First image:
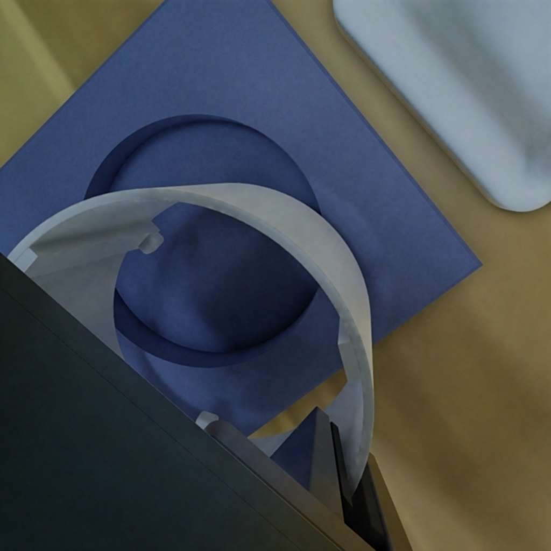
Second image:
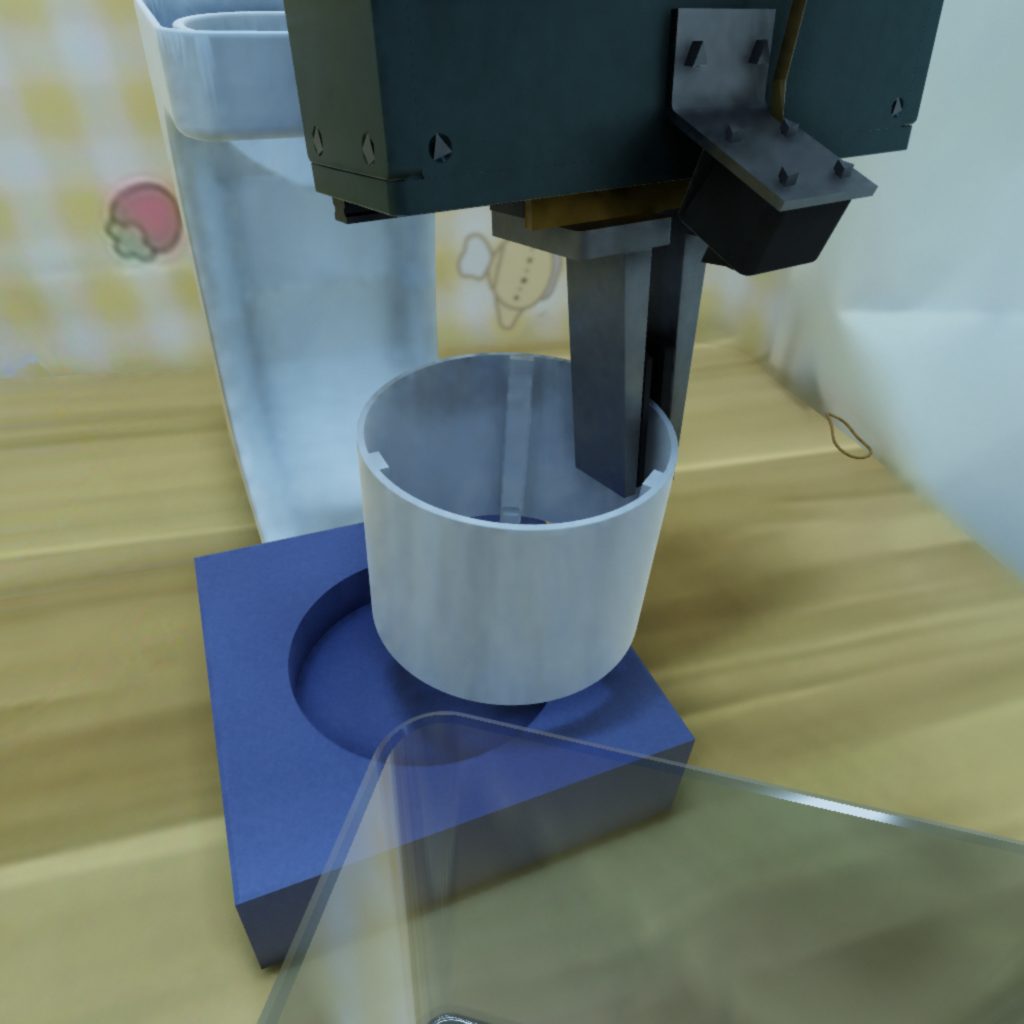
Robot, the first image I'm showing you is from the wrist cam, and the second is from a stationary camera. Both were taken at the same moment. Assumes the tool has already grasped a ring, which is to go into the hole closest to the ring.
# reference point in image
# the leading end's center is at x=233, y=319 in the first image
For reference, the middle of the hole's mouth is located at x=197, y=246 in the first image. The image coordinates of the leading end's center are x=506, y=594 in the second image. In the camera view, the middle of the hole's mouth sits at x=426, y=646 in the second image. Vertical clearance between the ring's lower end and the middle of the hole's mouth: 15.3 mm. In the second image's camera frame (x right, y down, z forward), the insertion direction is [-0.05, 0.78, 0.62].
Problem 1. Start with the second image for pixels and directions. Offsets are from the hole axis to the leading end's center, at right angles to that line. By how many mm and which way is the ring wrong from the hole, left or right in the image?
24 mm right
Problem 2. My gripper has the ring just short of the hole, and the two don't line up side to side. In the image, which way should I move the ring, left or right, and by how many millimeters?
Left, 24 mm
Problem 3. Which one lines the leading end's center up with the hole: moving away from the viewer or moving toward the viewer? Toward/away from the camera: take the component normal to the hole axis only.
Toward
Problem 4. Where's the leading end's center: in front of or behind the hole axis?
Behind
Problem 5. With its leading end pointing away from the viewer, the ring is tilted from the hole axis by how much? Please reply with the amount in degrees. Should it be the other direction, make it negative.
0
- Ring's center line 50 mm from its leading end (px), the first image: x=180, y=378
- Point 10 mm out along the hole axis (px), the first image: x=188, y=250
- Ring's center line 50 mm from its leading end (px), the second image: x=515, y=464
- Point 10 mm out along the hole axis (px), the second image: x=426, y=624
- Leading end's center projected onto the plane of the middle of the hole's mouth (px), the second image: x=503, y=628
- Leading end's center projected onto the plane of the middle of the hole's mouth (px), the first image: x=244, y=307
